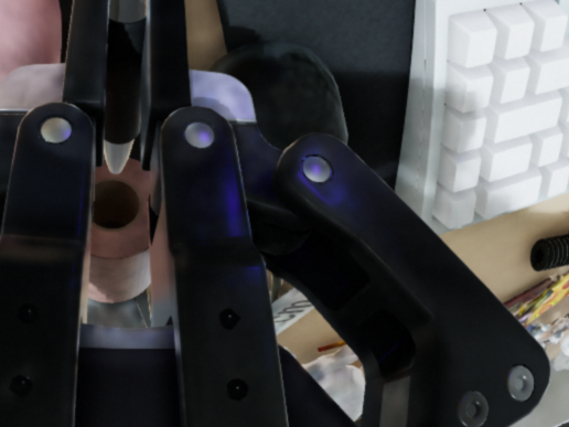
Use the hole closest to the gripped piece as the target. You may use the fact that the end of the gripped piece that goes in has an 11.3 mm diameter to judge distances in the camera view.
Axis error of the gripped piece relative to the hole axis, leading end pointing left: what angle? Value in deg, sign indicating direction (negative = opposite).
1
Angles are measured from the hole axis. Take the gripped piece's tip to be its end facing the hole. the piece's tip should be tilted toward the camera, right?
no
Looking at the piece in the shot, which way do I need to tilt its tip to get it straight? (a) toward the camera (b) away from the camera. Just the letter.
b
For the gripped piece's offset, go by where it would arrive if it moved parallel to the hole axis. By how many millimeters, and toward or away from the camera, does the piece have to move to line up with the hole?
10 mm toward the camera.
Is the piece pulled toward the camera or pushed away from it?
pushed
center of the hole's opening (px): (112, 203)
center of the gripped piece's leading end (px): (115, 169)
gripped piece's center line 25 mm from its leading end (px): (120, 108)
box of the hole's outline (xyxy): [84, 180, 139, 228]
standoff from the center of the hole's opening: 3 mm
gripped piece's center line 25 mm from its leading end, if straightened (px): (117, 117)
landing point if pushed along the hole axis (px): (115, 174)
